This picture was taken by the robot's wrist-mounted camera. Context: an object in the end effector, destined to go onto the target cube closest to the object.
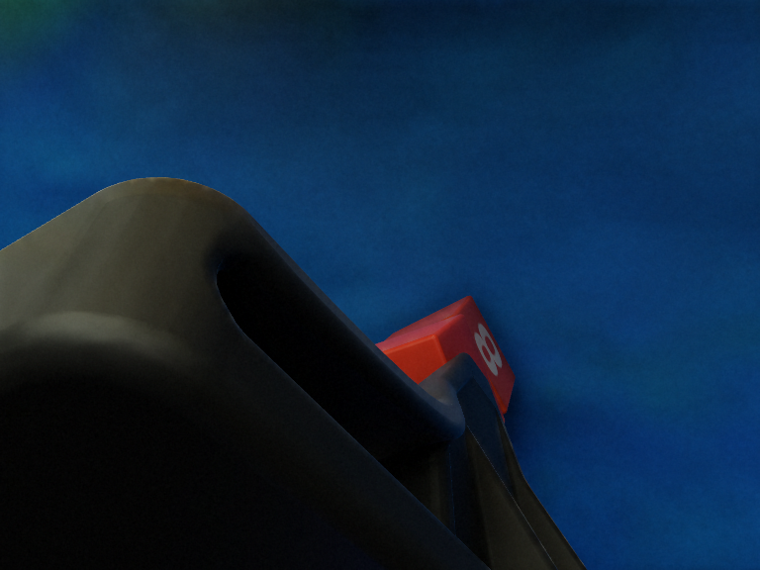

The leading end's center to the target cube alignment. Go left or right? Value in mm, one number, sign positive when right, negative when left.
-1.0
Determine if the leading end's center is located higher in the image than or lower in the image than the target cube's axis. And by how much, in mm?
2.3 mm higher
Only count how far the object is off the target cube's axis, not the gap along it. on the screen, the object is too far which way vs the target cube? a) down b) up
b
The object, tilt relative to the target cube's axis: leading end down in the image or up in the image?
down
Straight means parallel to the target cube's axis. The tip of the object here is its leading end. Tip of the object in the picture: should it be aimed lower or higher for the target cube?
higher
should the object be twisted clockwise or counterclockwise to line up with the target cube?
counterclockwise
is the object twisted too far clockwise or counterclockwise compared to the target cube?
clockwise
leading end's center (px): (432, 383)
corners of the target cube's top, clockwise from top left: (361, 359), (454, 313), (508, 413), (412, 453)
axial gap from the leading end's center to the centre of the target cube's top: 4.6 mm
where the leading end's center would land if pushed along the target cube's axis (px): (436, 378)
